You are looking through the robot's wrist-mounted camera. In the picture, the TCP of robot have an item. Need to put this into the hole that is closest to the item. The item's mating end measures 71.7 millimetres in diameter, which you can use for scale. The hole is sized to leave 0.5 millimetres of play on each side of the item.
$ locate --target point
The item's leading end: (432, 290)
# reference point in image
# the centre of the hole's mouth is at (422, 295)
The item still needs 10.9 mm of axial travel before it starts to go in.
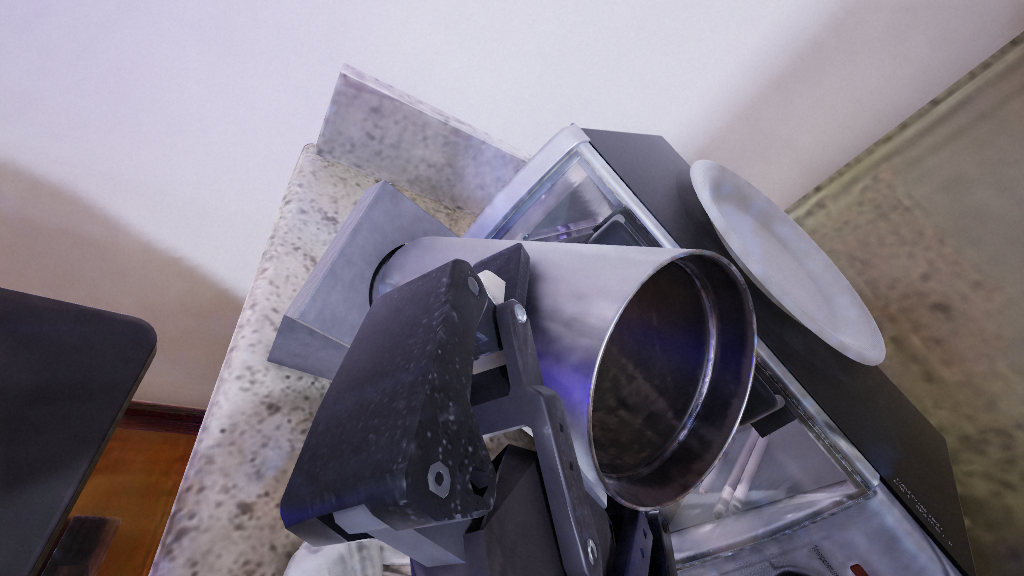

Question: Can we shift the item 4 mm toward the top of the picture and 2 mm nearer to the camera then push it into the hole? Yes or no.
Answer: No. That move goes the wrong way. Tilt the item's tail end 8° toward the top of the picture and 2° further from the camera, pivoting on its leading end. Shift the item 4 mm toward the bottom of the picture and 2 mm nearer to the camera. Then push it straight in.
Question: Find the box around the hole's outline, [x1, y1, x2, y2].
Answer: [368, 241, 469, 349]
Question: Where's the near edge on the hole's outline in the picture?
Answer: (368, 293)
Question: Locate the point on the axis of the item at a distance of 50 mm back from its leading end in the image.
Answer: (468, 303)
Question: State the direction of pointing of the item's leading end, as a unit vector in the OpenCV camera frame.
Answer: [-0.55, -0.14, 0.82]
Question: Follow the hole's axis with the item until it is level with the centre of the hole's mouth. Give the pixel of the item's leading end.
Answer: (424, 290)
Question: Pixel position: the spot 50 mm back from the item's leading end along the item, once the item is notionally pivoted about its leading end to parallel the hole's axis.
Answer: (471, 291)
